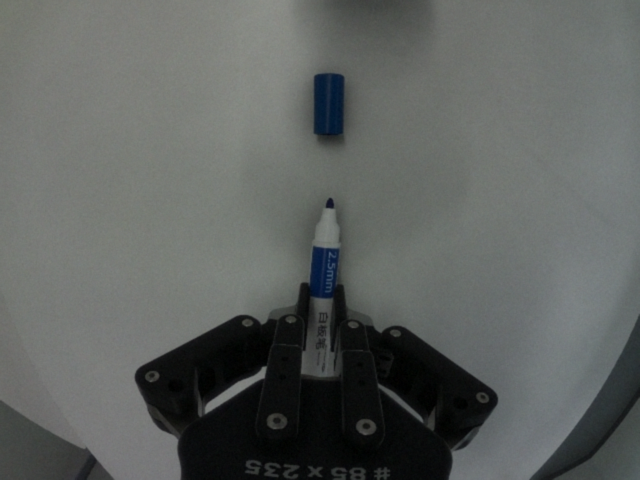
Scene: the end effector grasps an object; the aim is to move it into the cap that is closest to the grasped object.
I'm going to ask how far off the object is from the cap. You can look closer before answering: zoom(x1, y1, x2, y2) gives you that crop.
zoom(290, 70, 470, 250)
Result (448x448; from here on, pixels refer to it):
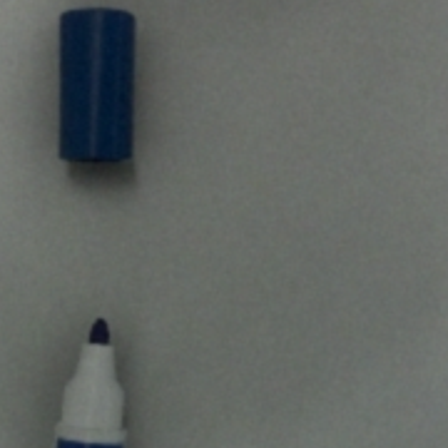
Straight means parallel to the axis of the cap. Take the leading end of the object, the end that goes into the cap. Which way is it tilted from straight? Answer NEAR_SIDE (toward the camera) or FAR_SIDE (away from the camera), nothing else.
FAR_SIDE
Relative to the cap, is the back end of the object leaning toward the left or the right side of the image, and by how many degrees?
Toward the left side, 4 degrees
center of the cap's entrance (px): [95, 160]
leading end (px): [101, 318]
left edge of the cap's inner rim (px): [63, 160]
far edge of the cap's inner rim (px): [96, 162]
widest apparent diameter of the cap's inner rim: 64 px
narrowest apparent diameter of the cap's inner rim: 3 px
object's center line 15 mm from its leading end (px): [94, 385]
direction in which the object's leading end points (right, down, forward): [0.09, -0.99, -0.07]
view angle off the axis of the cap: 88°
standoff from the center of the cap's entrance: 3.46 cm
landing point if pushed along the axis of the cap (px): [104, 160]
